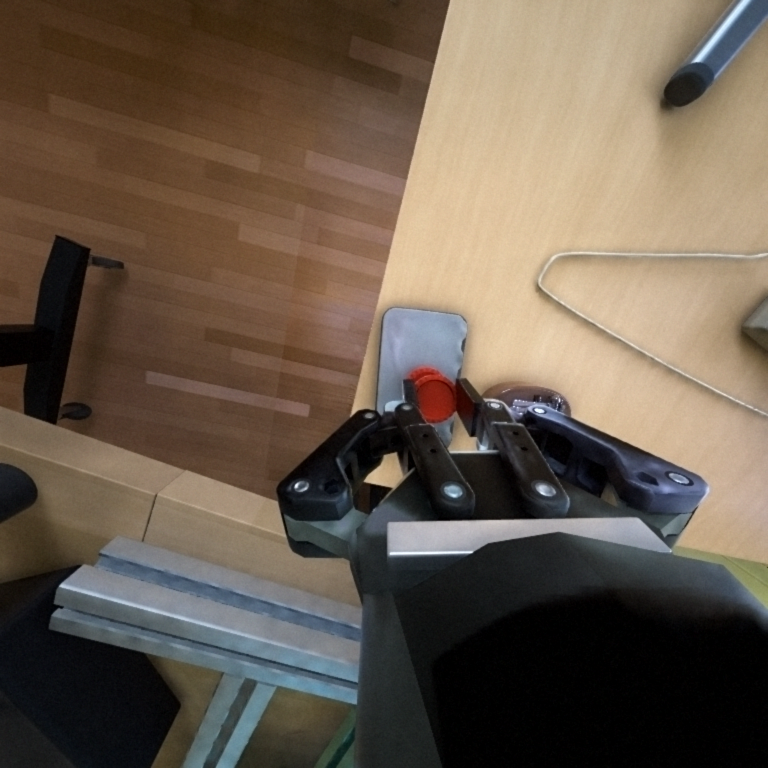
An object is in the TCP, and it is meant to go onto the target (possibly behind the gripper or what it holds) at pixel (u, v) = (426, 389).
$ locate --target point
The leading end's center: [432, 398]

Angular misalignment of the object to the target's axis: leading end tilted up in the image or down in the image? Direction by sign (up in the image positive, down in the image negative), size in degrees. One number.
-8.3

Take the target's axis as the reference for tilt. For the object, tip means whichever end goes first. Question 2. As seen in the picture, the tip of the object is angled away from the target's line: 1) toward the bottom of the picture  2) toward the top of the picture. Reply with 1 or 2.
1

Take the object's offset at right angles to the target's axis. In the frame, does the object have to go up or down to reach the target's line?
It has to go up in the frame.

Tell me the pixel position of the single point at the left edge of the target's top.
[404, 389]

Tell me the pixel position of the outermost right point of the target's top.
[447, 389]

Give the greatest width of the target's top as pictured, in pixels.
43 px

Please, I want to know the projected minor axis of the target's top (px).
40 px

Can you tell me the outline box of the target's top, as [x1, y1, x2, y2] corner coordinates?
[404, 368, 447, 409]

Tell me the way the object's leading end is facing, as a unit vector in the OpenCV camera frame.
[0.02, -0.09, 1.00]

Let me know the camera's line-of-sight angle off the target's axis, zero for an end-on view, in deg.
18.7°

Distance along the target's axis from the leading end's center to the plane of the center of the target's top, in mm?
18.2 mm

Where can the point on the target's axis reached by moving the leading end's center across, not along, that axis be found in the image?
[431, 396]

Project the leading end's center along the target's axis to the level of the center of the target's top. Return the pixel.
[427, 391]

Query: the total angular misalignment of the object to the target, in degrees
8.8°
